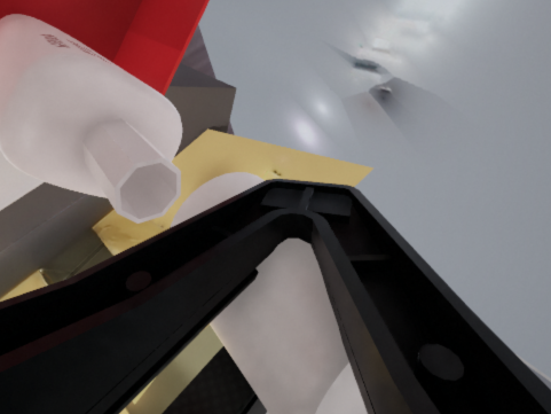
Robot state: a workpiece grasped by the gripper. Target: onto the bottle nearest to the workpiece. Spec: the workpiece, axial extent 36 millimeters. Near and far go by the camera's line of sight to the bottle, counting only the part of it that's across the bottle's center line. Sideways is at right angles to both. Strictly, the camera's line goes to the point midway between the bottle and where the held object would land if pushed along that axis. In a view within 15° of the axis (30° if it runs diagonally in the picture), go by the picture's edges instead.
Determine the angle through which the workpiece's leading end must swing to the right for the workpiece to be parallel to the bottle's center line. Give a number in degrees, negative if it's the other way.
0

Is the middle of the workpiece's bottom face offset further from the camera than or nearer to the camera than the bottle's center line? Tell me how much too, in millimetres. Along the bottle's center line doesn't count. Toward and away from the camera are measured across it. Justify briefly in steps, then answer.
Leading end at [226, 231], bottle at [150, 191]
Gap along the axis ≈ 30.8 mm
Pushed straight on, it lands at [161, 166]
Its miss has a component of 11.4 px nearer to the camera
Scale that way ≈ 2.89 px/mm
Offset = 11.4 / 2.89 = 3.9 mm
Answer: Nearer, 3.9 mm

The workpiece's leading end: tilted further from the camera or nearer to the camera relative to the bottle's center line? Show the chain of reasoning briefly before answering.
If it were straight, the workpiece would be seen about 52° from end-on
It's seen about 45° from end-on
Its rear end leans 52 - 45 = 7° nearer to the camera, so its leading end points further from the camera
Answer: Further

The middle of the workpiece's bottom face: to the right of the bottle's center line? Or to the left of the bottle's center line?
Right

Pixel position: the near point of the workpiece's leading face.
[193, 191]

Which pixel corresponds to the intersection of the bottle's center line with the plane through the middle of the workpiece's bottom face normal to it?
[209, 262]

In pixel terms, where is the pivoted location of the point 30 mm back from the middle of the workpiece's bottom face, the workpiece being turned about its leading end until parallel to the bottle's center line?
[347, 353]
